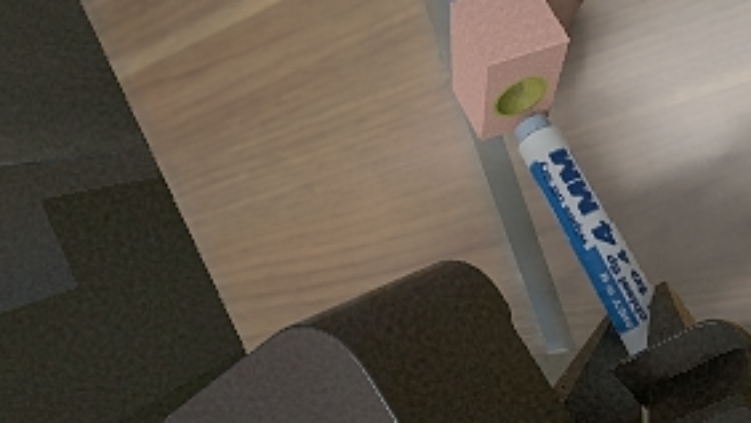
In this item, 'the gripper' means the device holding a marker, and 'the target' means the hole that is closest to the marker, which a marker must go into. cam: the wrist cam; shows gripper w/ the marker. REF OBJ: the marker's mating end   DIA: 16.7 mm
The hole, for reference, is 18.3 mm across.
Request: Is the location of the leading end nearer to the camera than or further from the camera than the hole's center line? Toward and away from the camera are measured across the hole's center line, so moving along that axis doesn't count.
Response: further

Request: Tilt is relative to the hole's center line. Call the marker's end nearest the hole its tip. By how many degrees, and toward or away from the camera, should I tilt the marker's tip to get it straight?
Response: 5 degrees, away from the camera.

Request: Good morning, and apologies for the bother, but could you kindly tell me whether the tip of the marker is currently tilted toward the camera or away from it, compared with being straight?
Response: Toward
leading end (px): (525, 116)
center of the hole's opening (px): (520, 97)
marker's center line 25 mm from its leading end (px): (558, 174)
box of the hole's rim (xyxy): [496, 79, 543, 114]
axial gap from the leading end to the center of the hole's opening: 2 mm
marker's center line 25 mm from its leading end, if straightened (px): (558, 172)
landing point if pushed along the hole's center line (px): (523, 113)
